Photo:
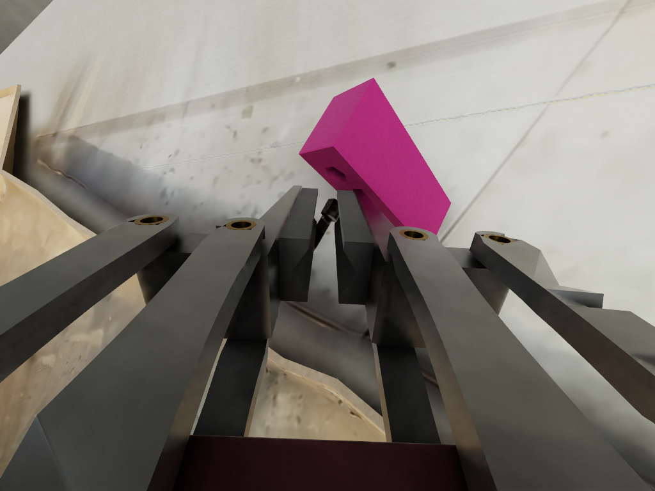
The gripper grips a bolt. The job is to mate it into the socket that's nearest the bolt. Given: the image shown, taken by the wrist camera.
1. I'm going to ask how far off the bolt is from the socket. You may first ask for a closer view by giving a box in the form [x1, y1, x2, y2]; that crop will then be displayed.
[300, 150, 410, 260]
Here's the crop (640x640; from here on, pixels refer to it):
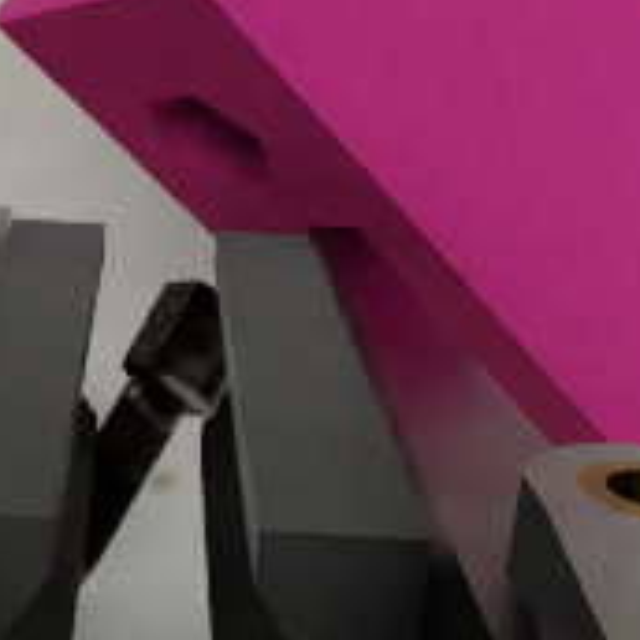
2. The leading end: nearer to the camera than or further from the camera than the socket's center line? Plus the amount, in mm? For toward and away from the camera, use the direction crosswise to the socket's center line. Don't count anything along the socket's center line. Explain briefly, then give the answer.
Leading end at (212, 307), socket at (211, 142)
Gap along the axis ≈ 12.2 mm
Pushed straight in, it lands at (278, 190)
Its miss has a component of 7.2 px further from the camera
Scale that way ≈ 5.03 px/mm
Offset = 7.2 / 5.03 = 1.4 mm
Answer: 1.4 mm further
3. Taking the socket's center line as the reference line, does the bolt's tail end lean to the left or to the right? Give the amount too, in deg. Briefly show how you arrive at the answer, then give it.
Leading end at (212, 307)
20 mm back along its center line: (101, 506)
If it were straight, that would be at (99, 508)
The difference has a component of 0.5 px to the right
At about 12.14 px/mm, that's 0.5 / 12.14 = 0.0 mm
Its tail end leans asin(0.0 / 20) = 0° that way
Answer: 0°
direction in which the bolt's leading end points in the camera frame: [0.46, -0.86, 0.23]
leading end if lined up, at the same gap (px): (143, 260)
